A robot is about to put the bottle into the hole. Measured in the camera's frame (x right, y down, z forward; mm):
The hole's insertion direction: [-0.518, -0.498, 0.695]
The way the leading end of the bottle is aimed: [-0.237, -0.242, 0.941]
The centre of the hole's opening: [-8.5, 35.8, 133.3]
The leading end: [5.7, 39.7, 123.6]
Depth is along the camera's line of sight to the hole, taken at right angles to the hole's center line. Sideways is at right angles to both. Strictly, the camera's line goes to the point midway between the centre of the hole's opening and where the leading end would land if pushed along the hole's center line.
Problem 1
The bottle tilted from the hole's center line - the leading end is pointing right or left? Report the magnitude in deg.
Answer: right, 7°

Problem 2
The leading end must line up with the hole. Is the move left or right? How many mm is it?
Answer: left, 7.4 mm

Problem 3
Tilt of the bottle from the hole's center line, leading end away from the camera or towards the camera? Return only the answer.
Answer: away
